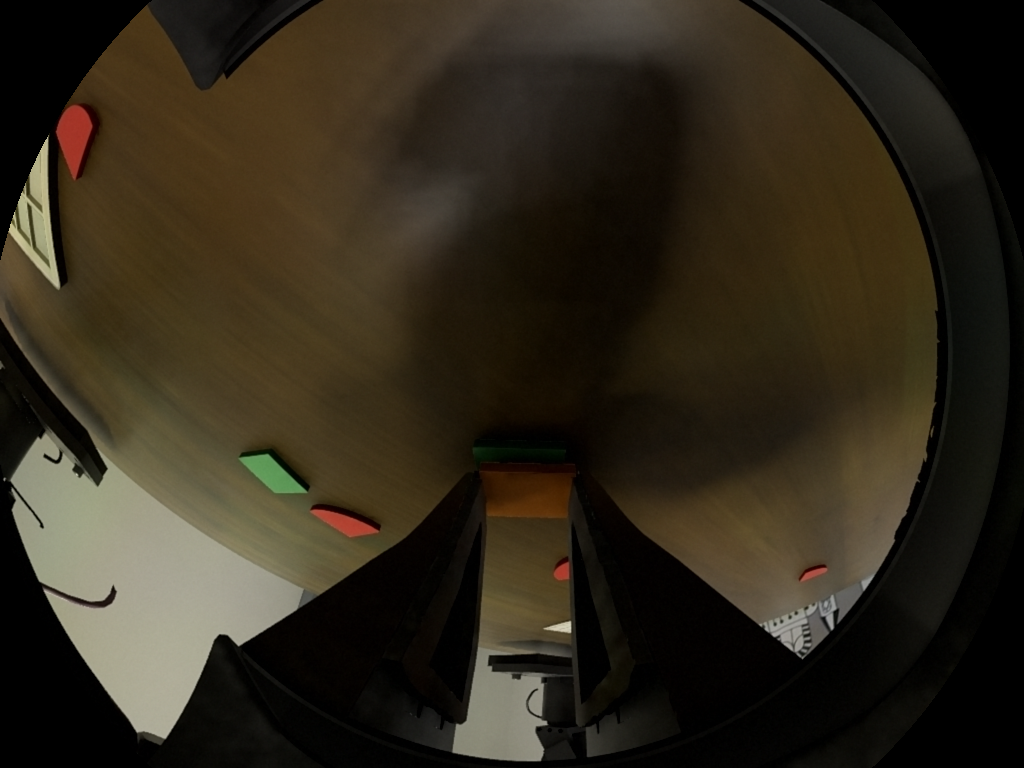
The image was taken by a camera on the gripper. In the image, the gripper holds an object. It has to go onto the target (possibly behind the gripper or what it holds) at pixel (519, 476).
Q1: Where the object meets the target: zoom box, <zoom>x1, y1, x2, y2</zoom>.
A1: <zoom>410, 390, 610, 590</zoom>
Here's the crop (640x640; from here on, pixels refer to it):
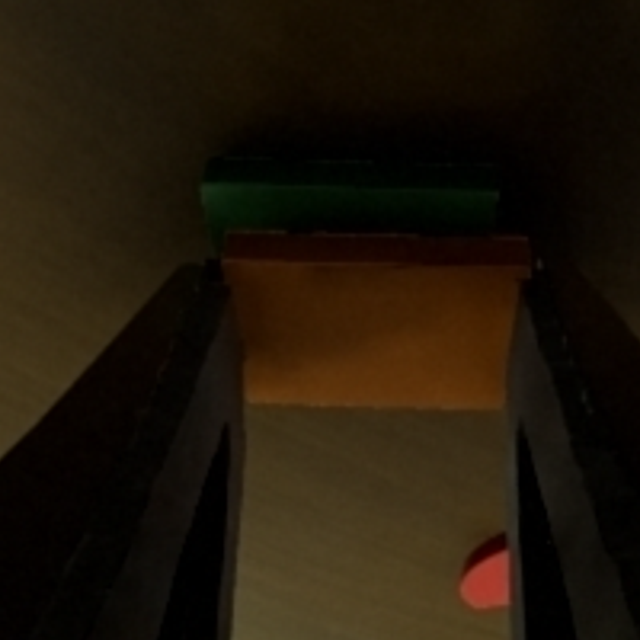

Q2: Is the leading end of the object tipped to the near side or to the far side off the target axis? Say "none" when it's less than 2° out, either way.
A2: none

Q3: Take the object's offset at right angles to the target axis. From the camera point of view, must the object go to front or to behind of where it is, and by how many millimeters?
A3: To front, 1 mm

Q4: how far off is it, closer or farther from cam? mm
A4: farther, 1 mm

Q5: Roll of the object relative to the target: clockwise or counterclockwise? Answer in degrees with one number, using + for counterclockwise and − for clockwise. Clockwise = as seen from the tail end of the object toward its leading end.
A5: -1

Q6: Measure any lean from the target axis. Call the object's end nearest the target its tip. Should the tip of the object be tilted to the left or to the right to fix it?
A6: The tip should be tilted to the right.

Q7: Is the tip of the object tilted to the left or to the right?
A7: The tip is tilted to the left.

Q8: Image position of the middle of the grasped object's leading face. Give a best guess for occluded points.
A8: (376, 312)

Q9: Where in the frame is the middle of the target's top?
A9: (351, 275)

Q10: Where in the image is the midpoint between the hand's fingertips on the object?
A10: (375, 316)

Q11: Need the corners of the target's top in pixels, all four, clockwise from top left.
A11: (197, 183), (499, 193), (482, 350), (230, 340)

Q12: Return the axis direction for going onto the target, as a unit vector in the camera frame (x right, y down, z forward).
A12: [0.08, -0.65, 0.75]

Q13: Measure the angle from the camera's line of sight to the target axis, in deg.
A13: 56

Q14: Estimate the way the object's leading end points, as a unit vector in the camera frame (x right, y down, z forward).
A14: [0.06, -0.67, 0.74]

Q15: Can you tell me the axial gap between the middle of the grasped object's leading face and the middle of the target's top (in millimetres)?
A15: 3

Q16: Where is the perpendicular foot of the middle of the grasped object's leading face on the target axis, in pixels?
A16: (349, 305)

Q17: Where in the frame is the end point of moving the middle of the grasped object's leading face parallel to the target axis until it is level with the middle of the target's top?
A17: (378, 282)
